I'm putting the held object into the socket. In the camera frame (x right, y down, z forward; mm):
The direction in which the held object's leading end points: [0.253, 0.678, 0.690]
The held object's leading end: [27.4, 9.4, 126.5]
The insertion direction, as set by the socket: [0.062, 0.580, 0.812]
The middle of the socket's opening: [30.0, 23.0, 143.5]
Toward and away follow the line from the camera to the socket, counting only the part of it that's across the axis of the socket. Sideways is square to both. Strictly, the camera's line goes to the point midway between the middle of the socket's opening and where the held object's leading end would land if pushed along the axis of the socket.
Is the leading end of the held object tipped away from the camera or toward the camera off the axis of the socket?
toward

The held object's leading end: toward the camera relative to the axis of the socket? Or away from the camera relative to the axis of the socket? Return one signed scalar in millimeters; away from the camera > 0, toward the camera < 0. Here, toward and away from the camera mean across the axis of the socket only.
0.7

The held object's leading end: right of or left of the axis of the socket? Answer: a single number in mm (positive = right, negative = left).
-1.6

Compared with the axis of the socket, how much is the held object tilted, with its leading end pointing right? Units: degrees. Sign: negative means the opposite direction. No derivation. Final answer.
13
